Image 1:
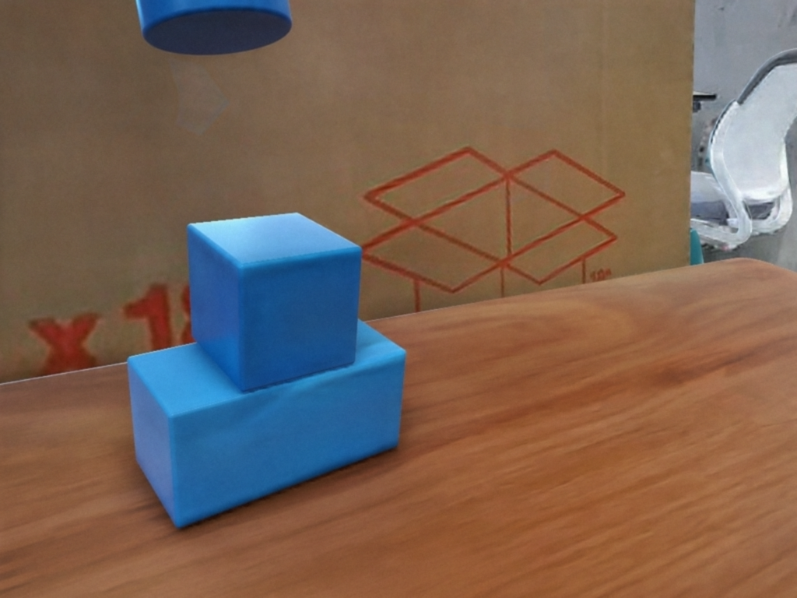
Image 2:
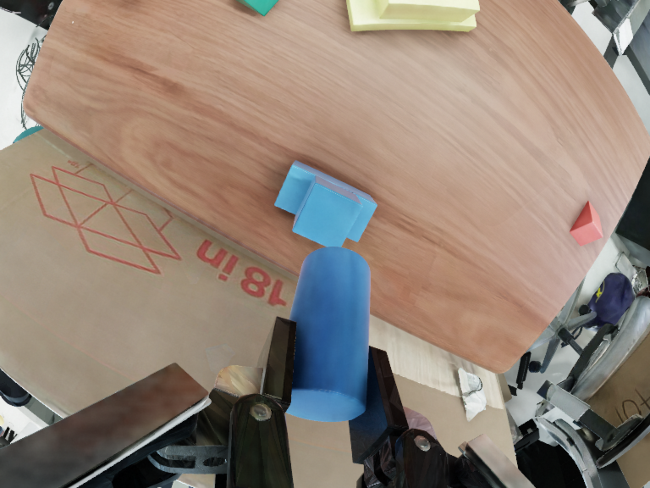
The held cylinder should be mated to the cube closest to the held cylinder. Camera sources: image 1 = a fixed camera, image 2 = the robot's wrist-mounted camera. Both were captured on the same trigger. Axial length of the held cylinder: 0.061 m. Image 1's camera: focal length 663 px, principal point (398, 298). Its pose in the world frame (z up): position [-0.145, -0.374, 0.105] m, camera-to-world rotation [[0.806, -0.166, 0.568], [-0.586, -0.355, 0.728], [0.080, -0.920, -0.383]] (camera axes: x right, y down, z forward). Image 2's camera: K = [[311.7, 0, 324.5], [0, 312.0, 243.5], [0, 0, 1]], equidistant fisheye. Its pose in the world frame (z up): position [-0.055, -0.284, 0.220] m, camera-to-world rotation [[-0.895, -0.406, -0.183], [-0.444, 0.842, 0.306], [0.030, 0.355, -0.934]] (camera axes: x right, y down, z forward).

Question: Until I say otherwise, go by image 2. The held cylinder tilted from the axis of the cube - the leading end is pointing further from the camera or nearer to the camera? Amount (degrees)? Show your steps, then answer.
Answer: Leading end at (335, 272)
50 mm back along its center line: (321, 378)
If it were straight, that would be at (346, 346)
The difference has a component of 35.0 px further from the camera
At about 2.32 px/mm, that's 35.0 / 2.32 = 15.1 mm
Its back end leans asin(15.1 / 50) = 18° that way, so its leading end points nearer to the camera
Answer: 18° nearer
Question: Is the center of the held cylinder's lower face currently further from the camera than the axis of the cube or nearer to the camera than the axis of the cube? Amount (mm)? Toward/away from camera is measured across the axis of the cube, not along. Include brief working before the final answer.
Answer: Image 2: leading end at (335, 272), cube at (327, 218)
Image 1: leading end at (219, 34), cube at (272, 234)
Let g be the gap along the axis, d the offset away from image 2's camera, and s the offset to the right in image 2
s ≈ 0.6 mm
In image 2 it looks 23.1 mm out along the axis: 0.28 g + 0.96 d - 0.01 s = 23.1
In image 1 it looks 40.3 mm out along the axis: 0.95 g + 0.15 d - 0.26 s = 40.3
Solving: g = 40.7 mm, d = 12.2 mm
Answer: 12.2 mm further
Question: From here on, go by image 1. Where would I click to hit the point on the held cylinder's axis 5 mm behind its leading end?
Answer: (215, 9)
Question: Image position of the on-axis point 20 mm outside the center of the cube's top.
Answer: (273, 144)
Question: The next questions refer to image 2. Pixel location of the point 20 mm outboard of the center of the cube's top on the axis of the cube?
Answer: (328, 230)
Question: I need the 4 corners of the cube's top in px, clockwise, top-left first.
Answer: (315, 182), (364, 205), (338, 253), (291, 231)
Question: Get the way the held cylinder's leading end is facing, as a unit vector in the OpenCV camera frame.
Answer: [0.12, -0.64, 0.76]
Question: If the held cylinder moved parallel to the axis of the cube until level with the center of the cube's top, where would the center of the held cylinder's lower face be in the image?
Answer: (331, 239)
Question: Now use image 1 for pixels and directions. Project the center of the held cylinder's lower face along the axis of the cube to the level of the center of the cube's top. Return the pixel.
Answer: (224, 226)
